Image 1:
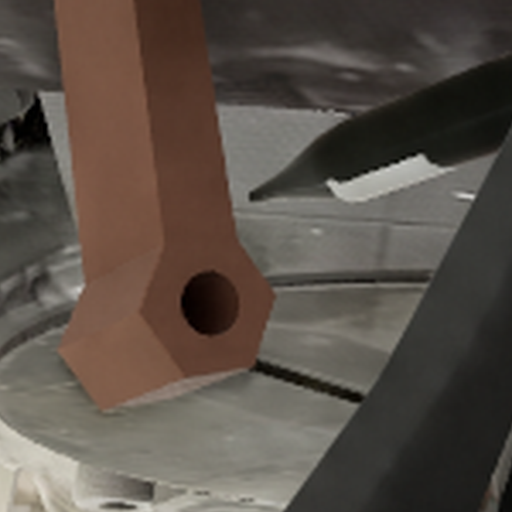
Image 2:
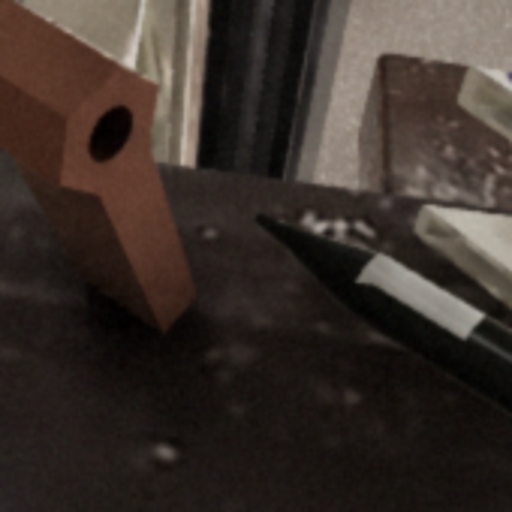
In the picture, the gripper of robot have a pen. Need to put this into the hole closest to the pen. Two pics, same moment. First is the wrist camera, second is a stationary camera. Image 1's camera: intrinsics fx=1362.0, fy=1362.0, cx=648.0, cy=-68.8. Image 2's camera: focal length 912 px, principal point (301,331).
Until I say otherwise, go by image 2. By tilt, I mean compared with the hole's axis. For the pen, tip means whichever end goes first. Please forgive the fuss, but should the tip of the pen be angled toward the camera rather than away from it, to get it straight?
Yes
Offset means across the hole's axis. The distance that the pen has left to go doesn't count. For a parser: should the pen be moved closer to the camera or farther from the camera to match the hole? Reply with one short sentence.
It should be moved closer to the camera.
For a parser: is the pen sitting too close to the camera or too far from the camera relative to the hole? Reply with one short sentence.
It is too far from the camera.
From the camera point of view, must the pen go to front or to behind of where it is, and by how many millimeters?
To front, 9.5 mm
